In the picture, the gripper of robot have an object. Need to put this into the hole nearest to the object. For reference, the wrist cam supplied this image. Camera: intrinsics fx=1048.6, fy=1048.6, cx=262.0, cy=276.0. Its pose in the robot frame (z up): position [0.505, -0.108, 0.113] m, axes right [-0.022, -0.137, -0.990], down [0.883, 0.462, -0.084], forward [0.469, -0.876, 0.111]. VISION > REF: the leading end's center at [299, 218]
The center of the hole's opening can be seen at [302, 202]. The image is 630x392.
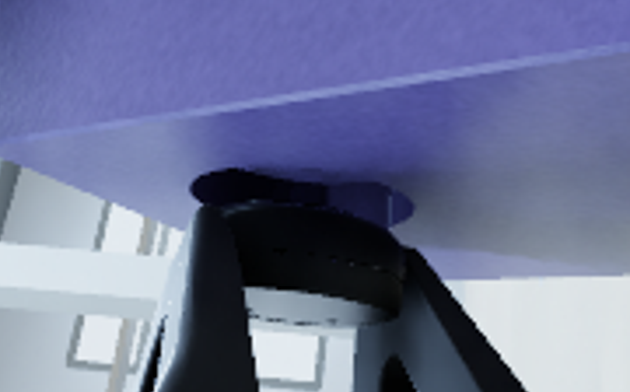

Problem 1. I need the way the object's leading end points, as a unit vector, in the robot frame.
[-0.78, -0.63, -0.01]
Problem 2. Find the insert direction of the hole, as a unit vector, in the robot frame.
[-0.77, -0.64, 0.00]
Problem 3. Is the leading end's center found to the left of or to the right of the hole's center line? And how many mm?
left, 0.2 mm
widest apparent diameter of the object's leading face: 189 px
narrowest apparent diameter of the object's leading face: 45 px
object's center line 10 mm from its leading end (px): [291, 290]
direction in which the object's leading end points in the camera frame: [0.12, -0.98, 0.18]
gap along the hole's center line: 2.3 mm
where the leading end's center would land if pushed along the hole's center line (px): [301, 202]
